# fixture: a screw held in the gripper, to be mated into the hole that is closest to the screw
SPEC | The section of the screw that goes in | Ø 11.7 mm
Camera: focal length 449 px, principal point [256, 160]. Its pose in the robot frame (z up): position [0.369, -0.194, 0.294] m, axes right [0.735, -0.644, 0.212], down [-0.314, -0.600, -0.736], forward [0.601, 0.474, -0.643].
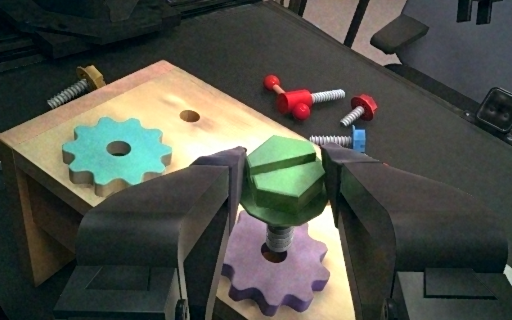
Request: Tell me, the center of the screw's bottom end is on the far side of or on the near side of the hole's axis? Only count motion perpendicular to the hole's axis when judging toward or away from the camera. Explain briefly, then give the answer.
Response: Bottom at [277, 241], hole at [274, 251]
Gap along the axis ≈ 4.0 mm
Pushed straight in, it lands at [275, 247]
Its miss has a component of 4.3 px to the far side
Scale that way ≈ 1.74 px/mm
Offset = 4.3 / 1.74 = 2.5 mm
Final answer: Far side
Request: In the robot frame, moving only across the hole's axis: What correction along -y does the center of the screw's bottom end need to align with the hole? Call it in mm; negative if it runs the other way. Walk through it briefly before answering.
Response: Move right ≈ 0.0 mm, along [0.50, -0.87, 0.00]
Move to the far side ≈ -2.5 mm, along [0.87, 0.50, 0.00]
y: 0.0 × -0.87 + -2.5 × 0.5 = -1.2 mm
Final answer: 1.2
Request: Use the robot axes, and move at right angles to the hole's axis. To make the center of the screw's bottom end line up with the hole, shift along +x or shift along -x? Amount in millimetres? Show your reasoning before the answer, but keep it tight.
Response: Move right ≈ 0.0 mm, along [0.50, -0.87, 0.00]
Move to the far side ≈ -2.5 mm, along [0.87, 0.50, 0.00]
x: 0.0 × 0.5 + -2.5 × 0.87 = -2.2 mm
Final answer: 2.2 mm -x
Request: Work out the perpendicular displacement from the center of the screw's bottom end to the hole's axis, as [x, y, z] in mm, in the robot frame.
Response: [-2.1, -1.2, 0.0]
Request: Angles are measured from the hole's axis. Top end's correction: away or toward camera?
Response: away
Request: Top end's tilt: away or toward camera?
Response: toward
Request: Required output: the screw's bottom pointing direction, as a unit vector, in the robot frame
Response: [0.29, 0.01, -0.96]
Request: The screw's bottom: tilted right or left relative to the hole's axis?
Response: Right
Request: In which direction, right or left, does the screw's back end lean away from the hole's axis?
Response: Left
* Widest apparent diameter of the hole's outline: 27 px
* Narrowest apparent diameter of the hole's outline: 21 px
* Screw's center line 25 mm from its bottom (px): [280, 213]
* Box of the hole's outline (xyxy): [261, 240, 287, 262]
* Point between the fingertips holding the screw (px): [282, 150]
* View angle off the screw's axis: 27 deg
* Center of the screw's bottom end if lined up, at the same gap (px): [276, 245]
